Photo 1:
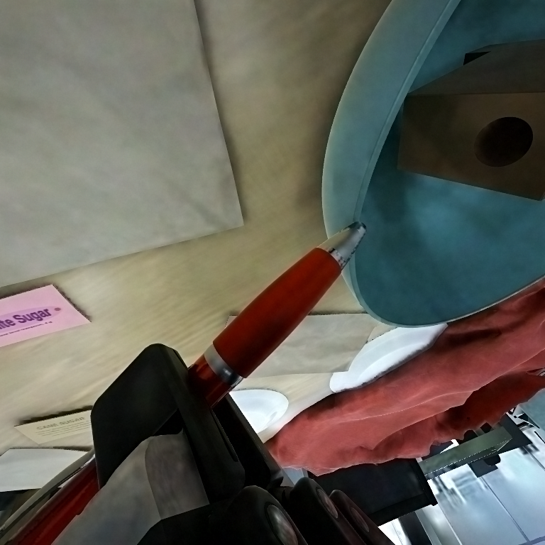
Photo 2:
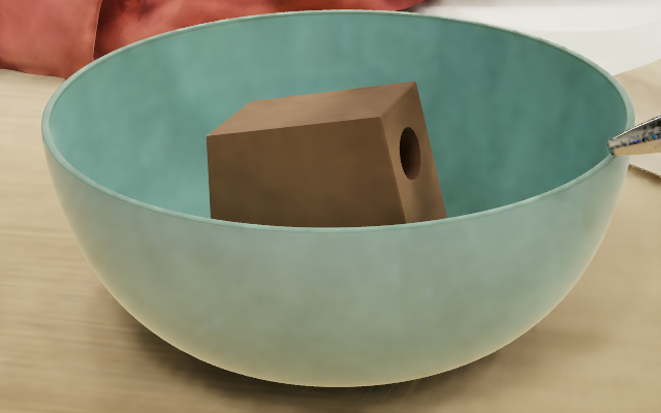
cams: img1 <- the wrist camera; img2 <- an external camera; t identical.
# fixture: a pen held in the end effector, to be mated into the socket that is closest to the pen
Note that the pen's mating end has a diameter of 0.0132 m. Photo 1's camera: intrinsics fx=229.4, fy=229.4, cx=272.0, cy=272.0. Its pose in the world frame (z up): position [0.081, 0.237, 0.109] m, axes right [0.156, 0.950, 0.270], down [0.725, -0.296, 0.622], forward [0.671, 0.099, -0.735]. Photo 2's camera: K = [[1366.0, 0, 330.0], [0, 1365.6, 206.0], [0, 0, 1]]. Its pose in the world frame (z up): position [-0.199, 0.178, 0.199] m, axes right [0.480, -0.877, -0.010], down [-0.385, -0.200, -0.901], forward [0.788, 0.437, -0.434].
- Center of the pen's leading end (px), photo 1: x=361, y=225
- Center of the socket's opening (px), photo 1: x=500, y=143
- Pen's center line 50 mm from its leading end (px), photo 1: x=235, y=352
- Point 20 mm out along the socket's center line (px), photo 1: x=458, y=170
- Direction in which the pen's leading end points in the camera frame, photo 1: [0.71, -0.69, 0.16]
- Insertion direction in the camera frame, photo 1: [0.83, -0.52, 0.20]
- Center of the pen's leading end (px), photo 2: x=608, y=148
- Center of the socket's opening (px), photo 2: x=410, y=153
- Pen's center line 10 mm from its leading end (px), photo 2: x=647, y=138
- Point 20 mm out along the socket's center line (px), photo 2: x=479, y=147
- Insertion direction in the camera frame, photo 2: [-0.90, 0.07, 0.44]
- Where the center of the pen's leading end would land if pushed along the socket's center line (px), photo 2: x=417, y=166
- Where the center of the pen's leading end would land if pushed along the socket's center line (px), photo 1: x=480, y=150

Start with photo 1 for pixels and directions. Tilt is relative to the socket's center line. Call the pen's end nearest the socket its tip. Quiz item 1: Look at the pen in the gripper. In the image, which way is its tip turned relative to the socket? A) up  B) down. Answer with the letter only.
A

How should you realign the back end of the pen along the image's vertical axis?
Tilt it up

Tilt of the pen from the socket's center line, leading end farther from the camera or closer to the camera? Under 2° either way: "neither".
Closer

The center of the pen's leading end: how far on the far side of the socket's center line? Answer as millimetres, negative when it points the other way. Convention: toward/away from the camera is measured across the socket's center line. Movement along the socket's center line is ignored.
5

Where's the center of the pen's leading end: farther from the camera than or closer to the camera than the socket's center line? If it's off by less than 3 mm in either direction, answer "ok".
Farther
